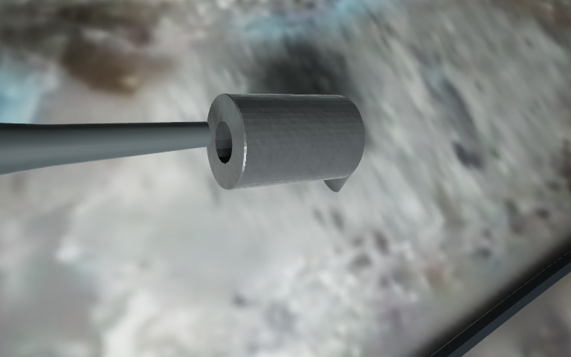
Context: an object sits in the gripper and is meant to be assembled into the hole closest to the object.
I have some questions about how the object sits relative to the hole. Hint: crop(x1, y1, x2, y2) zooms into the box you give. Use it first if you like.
crop(80, 60, 270, 250)
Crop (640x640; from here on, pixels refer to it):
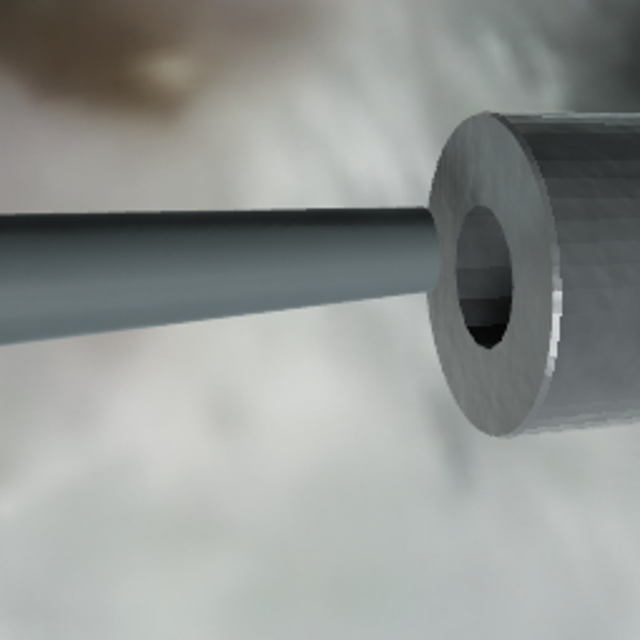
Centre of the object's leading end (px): [427, 249]
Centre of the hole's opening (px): [483, 277]
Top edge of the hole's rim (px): [479, 204]
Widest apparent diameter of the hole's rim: 143 px
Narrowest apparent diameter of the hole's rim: 56 px
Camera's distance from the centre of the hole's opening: 13.8 cm
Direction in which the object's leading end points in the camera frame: [0.89, -0.12, 0.44]
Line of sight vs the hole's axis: 67°
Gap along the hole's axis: 6.6 mm
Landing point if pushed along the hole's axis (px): [495, 246]
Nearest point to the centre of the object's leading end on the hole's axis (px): [416, 280]
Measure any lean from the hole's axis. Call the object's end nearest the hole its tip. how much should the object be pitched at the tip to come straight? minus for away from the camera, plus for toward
-4°
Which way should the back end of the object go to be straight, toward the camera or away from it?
Toward the camera, by 4°.
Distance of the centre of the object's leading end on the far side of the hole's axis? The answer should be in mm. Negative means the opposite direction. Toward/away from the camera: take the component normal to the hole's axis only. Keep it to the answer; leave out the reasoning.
-3.2
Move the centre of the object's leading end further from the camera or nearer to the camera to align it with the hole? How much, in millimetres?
Further, 3.2 mm
